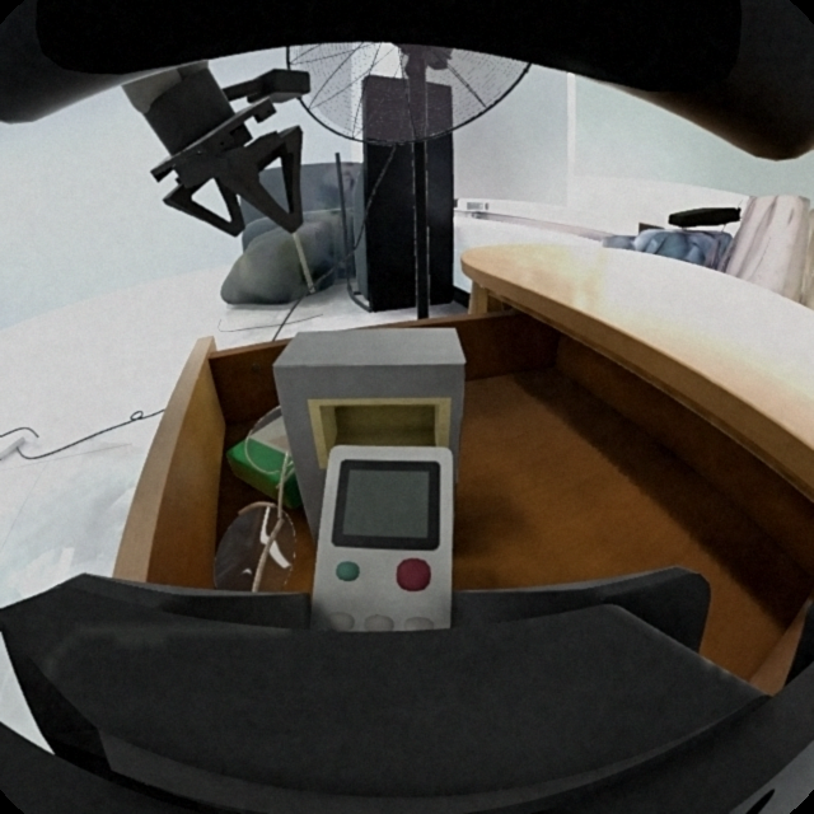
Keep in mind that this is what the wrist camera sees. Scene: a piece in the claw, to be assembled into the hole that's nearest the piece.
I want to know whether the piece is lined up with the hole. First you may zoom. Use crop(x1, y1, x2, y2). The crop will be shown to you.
crop(140, 300, 540, 700)
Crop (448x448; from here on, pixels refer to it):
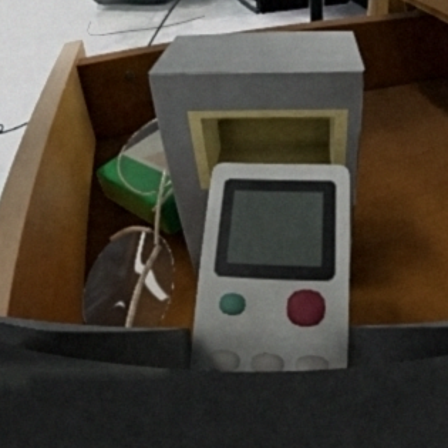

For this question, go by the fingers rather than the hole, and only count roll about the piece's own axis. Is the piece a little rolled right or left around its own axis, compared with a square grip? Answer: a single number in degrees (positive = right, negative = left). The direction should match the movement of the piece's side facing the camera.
-7

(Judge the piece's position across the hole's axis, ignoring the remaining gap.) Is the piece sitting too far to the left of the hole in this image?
No

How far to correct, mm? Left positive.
6 mm

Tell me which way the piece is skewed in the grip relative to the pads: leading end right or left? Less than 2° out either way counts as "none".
Right

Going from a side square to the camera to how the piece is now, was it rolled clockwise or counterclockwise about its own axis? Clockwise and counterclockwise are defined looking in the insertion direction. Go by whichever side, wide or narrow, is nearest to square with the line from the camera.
Counterclockwise

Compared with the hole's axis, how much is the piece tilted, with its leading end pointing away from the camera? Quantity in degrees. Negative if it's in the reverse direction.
-27

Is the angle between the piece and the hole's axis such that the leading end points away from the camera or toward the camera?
Toward
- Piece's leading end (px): (283, 180)
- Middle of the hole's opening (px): (269, 152)
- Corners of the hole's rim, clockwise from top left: (200, 117), (335, 116), (332, 183), (211, 183)
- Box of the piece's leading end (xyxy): [214, 162, 347, 196]
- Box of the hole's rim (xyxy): [200, 116, 335, 183]
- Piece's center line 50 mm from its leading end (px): (273, 343)
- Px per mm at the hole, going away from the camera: 2.4
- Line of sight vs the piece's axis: 66°
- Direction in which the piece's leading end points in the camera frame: [0.04, -0.84, 0.54]
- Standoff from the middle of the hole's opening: 14 mm
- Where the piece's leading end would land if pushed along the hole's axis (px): (285, 154)
